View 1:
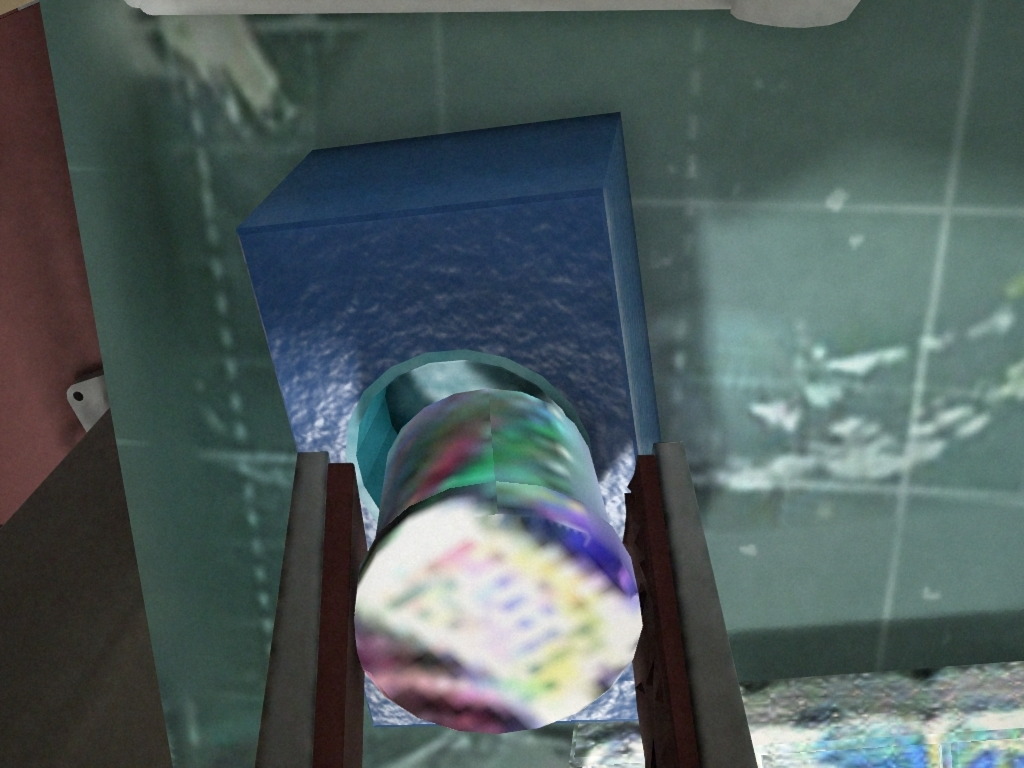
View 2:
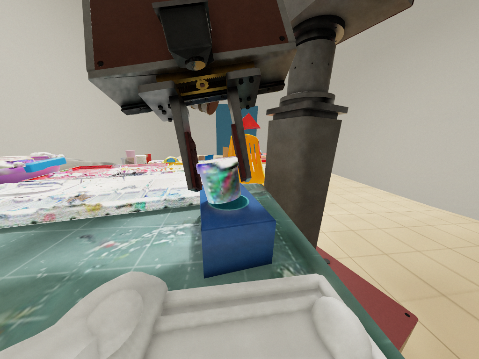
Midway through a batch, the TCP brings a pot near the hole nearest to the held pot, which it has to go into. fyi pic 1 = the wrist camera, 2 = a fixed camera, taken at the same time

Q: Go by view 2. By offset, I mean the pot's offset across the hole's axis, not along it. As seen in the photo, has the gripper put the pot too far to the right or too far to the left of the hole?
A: It has put it too far to the left.
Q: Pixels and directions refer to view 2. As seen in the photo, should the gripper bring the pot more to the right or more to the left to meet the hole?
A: It should bring it more to the right.
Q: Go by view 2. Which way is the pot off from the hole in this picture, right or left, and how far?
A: Left, 3.4 mm
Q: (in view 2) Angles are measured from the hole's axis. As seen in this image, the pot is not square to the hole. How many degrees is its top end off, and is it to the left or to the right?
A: 11 degrees, to the left
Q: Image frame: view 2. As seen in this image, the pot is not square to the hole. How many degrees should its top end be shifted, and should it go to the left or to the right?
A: 11 degrees, to the right
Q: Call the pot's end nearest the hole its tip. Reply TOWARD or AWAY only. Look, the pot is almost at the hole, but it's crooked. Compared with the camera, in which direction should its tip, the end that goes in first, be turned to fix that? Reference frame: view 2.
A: AWAY
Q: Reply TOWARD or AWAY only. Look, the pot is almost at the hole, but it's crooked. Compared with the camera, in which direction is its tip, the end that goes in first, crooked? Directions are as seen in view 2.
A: TOWARD
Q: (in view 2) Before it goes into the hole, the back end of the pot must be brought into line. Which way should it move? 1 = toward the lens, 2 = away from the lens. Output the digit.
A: 1
